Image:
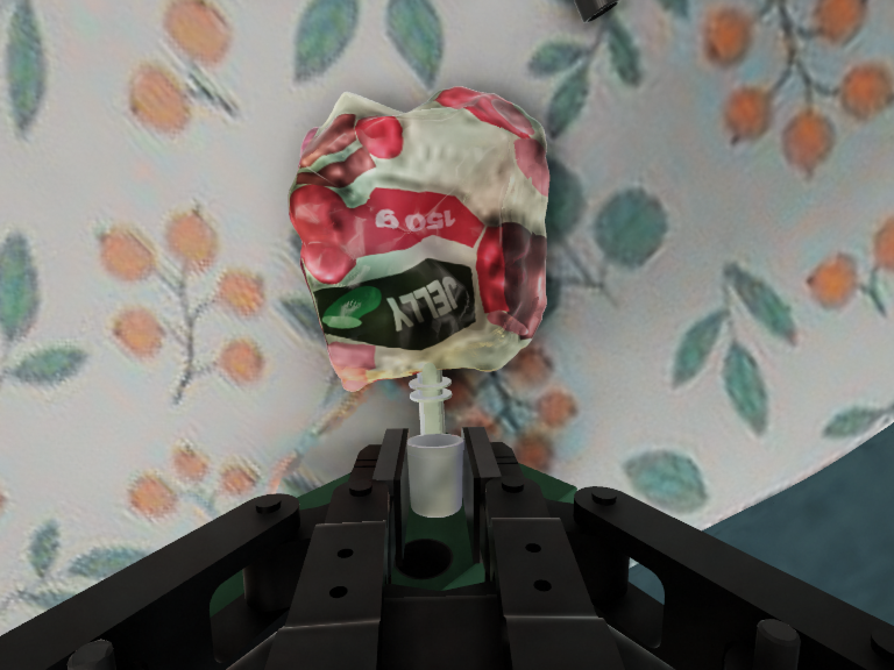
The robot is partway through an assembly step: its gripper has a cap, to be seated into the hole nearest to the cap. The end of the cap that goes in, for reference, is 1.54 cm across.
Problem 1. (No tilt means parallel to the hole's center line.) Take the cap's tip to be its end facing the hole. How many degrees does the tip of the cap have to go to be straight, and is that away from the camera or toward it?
13°, away from the camera

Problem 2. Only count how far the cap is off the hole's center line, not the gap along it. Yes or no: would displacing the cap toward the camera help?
Yes

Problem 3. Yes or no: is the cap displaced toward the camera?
No

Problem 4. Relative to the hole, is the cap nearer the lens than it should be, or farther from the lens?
Farther

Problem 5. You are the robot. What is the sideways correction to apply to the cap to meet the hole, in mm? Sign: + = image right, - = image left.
-4.3 mm

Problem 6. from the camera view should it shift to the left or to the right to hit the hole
to the left

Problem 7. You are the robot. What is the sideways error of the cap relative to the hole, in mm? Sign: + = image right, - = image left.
+4.3 mm
